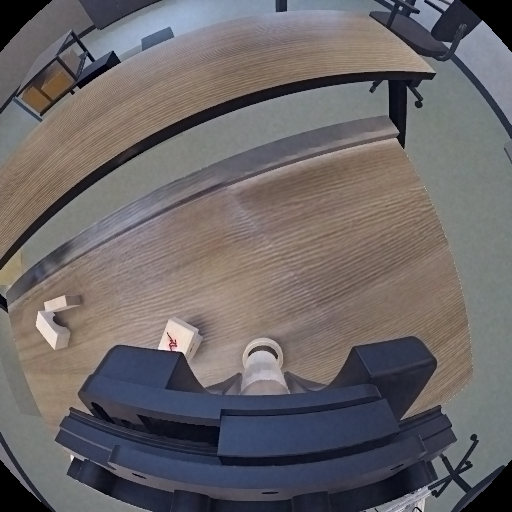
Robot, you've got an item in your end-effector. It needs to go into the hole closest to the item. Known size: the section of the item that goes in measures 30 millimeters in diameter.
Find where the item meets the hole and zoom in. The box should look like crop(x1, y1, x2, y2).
crop(200, 310, 310, 420)
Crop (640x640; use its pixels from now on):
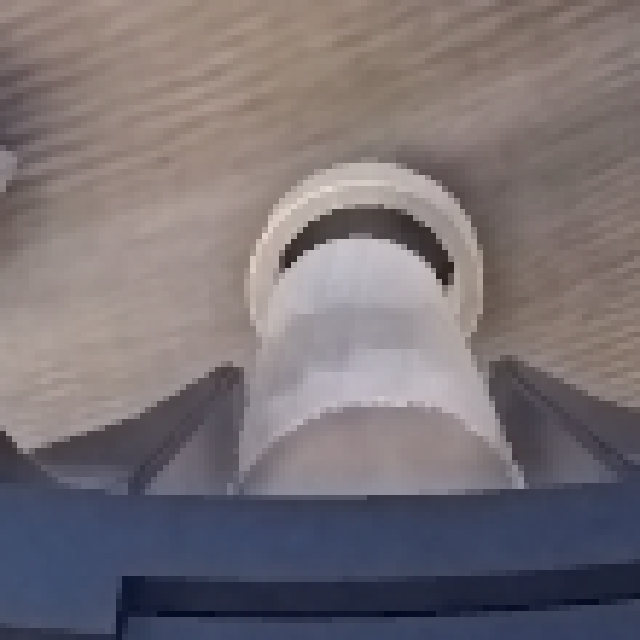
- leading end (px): (358, 324)
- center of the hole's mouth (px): (364, 291)
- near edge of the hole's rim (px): (373, 203)
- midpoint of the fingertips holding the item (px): (361, 390)
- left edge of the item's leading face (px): (266, 316)
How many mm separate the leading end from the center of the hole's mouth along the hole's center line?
Can't tell exactly at this size: probably 0 to 25 mm. A closer look would help.
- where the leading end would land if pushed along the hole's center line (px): (363, 283)
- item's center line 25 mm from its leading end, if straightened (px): (352, 383)
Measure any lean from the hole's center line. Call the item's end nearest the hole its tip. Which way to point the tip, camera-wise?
Toward the camera.
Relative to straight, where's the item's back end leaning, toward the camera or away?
It's leaning toward the camera.
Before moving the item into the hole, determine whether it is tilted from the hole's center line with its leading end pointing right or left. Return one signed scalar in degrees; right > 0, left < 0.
-2
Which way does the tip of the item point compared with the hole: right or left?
Left
